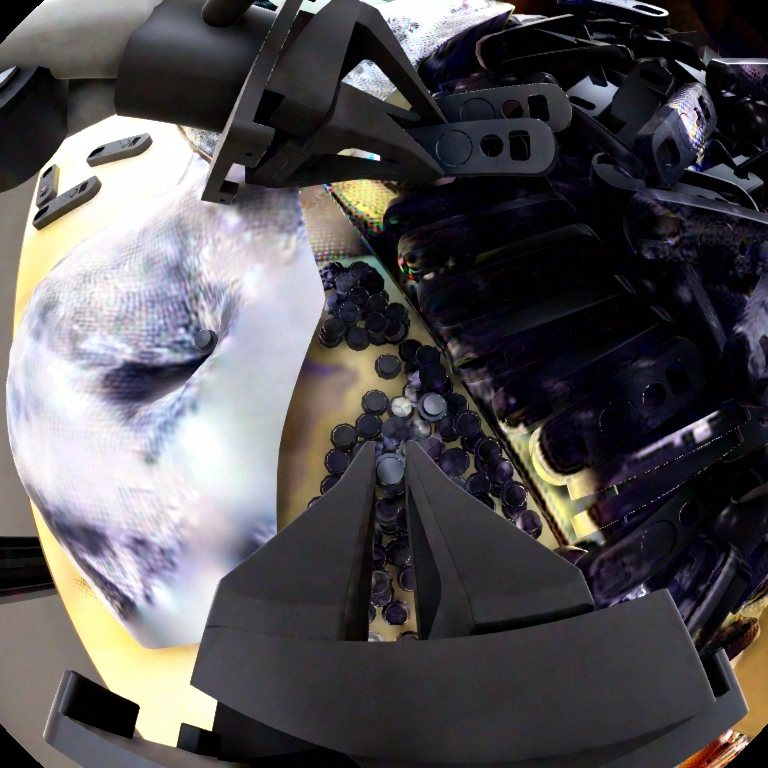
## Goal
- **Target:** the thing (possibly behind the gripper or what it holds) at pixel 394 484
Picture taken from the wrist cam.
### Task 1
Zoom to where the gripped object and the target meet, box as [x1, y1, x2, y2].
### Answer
[330, 430, 430, 530]
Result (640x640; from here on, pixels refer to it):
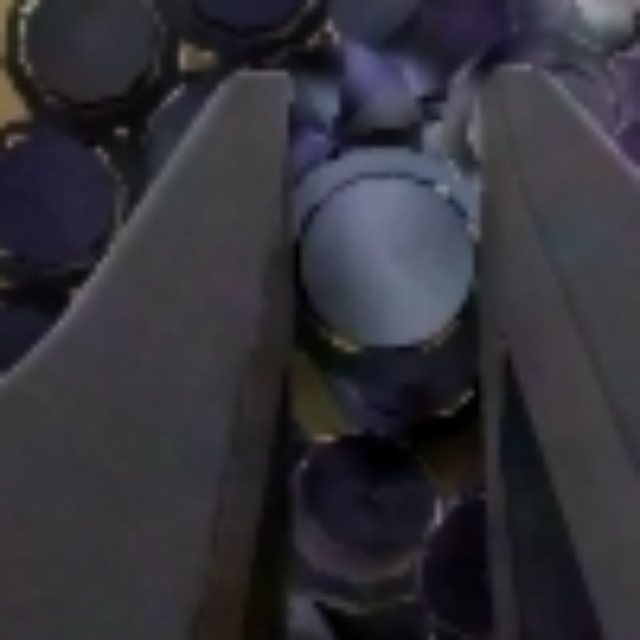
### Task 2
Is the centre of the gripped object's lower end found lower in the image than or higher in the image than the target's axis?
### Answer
higher
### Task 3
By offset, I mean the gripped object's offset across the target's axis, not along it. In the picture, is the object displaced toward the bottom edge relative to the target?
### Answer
No
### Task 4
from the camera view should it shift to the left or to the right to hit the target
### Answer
to the right
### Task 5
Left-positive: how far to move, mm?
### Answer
-3 mm
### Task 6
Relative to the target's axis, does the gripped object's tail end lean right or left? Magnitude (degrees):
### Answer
0°
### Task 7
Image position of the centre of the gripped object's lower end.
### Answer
(383, 268)
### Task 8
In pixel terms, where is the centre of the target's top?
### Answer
(414, 350)
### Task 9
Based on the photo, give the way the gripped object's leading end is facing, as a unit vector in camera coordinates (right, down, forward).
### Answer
[-0.02, 0.32, 0.95]
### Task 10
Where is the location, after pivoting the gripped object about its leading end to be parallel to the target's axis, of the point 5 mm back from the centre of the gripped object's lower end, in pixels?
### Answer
(388, 262)
